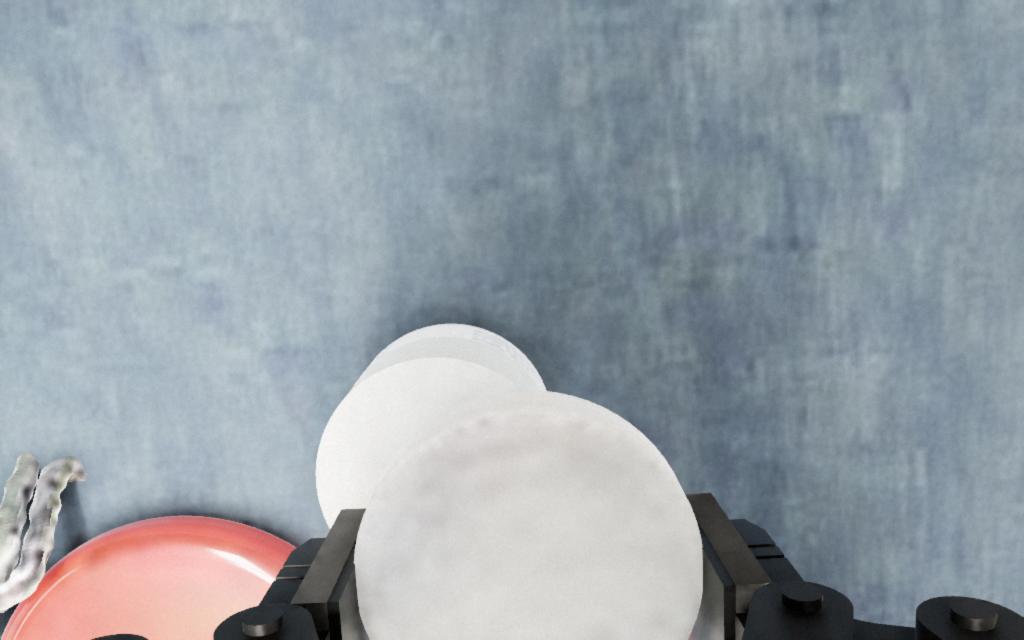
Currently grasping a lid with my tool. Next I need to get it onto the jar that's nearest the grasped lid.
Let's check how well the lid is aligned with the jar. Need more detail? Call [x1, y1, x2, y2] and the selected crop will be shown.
[140, 10, 770, 640]
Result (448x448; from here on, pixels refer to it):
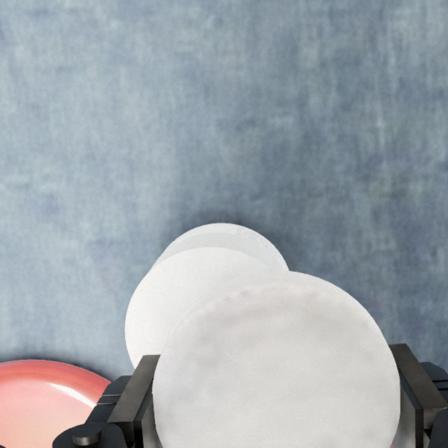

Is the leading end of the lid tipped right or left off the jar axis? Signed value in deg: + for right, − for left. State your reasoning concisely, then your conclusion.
Leading end at (275, 382)
10 mm back along its center line: (276, 403)
If it were straight, that would be at (276, 402)
The difference has a component of 0.0 px right
At about 4.83 px/mm, that's 0.0 / 4.83 = 0.0 mm
Its back end leans asin(0.0 / 10) = 0° that way
Answer: 0

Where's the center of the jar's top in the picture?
(212, 332)

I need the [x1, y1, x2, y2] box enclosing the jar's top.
[124, 246, 300, 415]

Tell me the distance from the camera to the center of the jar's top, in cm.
17.4 cm

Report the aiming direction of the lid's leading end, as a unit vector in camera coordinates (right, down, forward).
[0.00, -0.18, 0.98]

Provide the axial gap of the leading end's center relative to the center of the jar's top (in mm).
33.2 mm

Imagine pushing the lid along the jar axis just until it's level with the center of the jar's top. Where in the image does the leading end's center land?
(273, 333)
